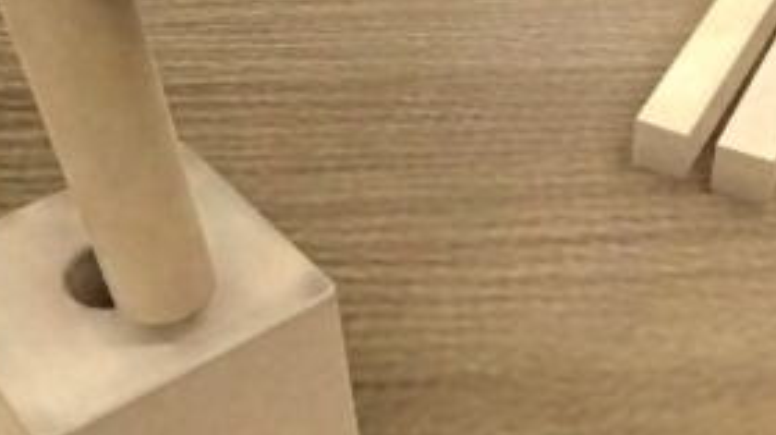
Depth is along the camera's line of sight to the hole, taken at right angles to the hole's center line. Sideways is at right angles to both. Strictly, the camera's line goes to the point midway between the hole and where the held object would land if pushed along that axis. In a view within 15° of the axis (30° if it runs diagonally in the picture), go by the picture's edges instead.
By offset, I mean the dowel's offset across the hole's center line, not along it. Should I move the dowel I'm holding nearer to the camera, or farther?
I should move it farther.
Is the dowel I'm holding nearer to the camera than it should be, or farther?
It's nearer than it should be.
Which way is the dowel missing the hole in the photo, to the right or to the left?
It's missing it to the right.
